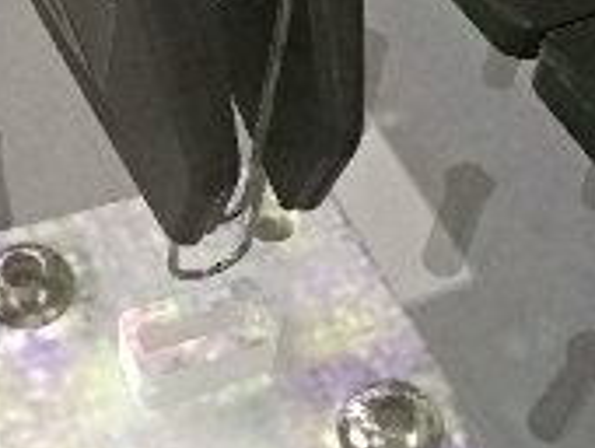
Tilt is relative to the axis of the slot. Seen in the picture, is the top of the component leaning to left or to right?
right

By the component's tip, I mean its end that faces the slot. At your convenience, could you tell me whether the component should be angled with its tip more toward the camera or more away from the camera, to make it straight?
Toward

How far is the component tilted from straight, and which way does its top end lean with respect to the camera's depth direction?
2.5 degrees, top end toward the camera

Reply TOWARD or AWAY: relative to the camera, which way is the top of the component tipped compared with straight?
TOWARD

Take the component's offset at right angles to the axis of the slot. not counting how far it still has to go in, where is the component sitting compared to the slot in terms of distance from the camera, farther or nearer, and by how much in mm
farther, 5 mm

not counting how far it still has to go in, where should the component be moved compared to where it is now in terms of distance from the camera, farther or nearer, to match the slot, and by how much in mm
nearer, 5 mm

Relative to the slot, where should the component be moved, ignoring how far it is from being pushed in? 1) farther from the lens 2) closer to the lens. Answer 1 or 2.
2
